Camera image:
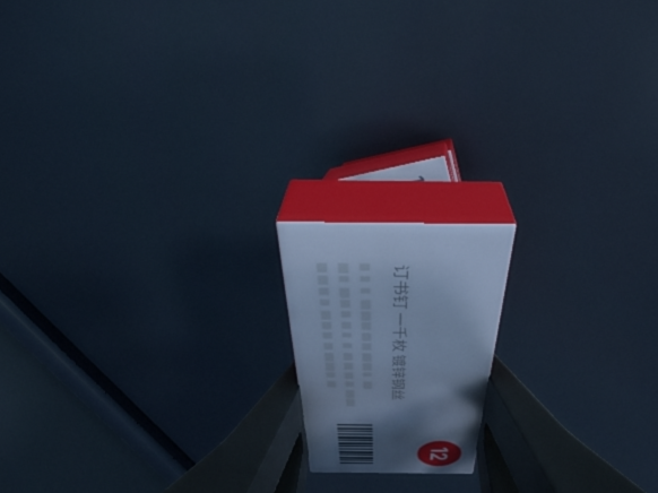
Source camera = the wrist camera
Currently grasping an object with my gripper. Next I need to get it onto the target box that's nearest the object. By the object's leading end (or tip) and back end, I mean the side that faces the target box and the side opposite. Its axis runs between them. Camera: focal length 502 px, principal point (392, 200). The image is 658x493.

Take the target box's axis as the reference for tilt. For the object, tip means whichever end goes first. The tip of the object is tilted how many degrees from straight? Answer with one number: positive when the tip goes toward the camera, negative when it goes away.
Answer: +9°
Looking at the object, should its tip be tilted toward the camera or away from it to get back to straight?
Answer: away
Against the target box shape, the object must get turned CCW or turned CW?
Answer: CCW
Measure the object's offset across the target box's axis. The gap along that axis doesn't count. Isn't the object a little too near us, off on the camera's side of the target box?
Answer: Yes
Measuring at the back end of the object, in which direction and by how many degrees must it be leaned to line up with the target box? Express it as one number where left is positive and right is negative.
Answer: +8°
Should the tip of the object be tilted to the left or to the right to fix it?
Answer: The tip should be tilted to the right.
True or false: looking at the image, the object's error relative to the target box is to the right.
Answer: False
